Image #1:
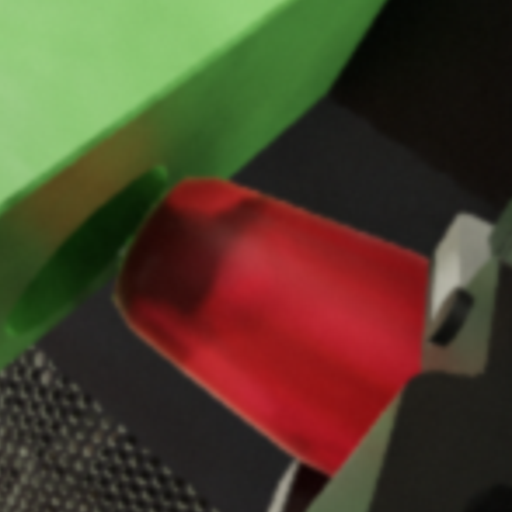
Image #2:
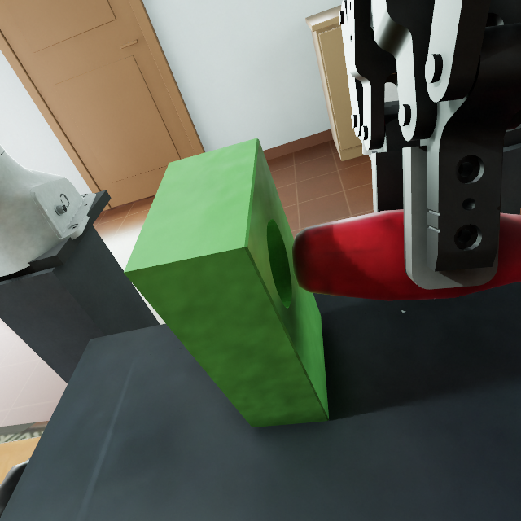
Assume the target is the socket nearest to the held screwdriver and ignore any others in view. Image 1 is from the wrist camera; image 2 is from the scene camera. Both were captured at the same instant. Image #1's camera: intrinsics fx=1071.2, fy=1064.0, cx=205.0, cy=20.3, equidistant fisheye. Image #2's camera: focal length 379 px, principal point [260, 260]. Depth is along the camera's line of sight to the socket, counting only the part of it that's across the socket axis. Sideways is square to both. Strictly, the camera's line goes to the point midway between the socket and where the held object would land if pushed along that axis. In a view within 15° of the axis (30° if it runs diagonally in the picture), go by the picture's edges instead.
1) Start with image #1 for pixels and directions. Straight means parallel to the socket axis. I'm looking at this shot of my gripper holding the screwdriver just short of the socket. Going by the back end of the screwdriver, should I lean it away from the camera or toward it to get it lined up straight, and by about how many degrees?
Toward the camera, 5°
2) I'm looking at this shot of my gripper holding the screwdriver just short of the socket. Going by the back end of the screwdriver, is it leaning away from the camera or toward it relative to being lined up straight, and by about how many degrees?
Away from the camera, 5°
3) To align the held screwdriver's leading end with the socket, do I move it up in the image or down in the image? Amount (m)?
Down, 0.0060 m
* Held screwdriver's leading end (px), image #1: [138, 232]
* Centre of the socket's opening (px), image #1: [89, 253]
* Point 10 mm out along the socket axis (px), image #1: [149, 309]
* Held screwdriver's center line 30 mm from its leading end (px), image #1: [355, 356]
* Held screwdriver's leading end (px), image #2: [292, 260]
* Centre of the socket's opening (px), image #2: [280, 262]
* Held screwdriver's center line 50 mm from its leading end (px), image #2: [450, 251]
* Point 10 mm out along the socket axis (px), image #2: [311, 256]
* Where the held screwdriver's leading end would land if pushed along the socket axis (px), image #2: [284, 262]
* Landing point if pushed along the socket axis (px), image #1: [121, 216]
